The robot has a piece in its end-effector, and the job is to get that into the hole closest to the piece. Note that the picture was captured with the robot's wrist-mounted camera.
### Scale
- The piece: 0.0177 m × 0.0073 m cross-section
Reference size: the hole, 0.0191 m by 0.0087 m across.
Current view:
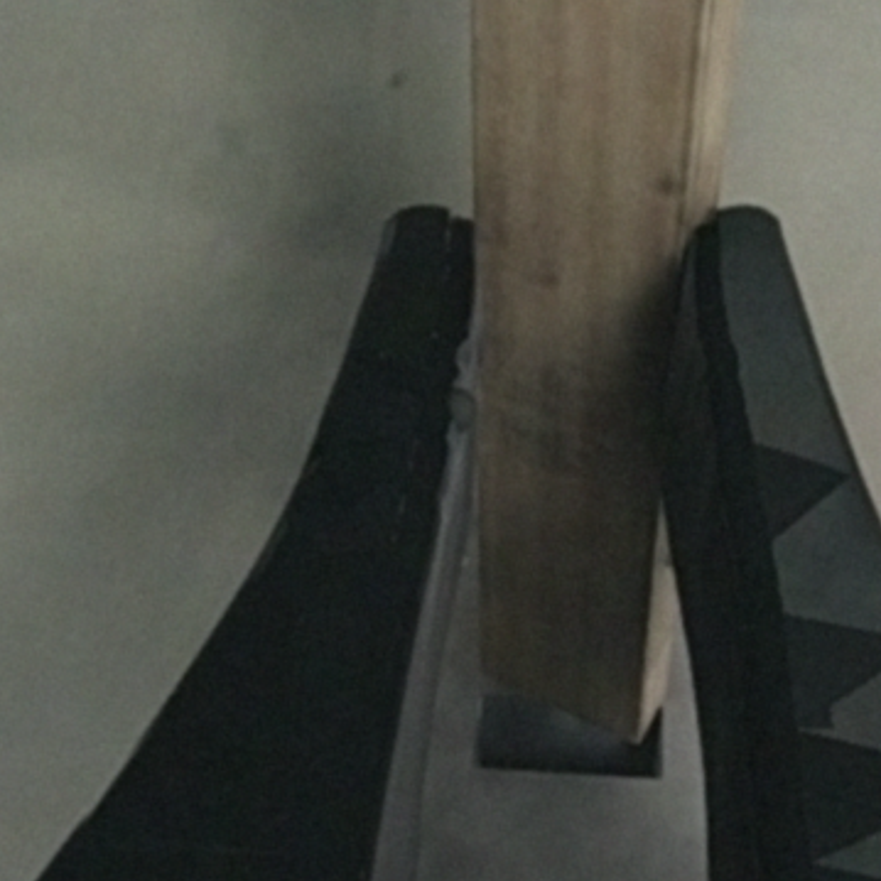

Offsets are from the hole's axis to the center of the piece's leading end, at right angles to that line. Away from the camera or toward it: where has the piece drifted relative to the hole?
Away from it

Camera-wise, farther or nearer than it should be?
Farther

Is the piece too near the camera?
No

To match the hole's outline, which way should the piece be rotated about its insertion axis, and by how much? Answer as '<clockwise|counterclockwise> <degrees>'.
counterclockwise 23

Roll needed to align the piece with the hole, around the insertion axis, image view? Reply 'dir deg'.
ccw 23

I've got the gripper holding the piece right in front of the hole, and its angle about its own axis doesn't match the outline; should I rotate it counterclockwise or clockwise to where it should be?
Rotate it 23° counterclockwise.

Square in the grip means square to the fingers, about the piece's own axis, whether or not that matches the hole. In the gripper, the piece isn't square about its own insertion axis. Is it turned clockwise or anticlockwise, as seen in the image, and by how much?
clockwise, 25°

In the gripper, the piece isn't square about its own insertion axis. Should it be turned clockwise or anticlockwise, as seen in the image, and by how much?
anticlockwise, 25°

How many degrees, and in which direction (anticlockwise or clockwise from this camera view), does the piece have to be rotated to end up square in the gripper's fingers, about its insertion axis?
25°, anticlockwise
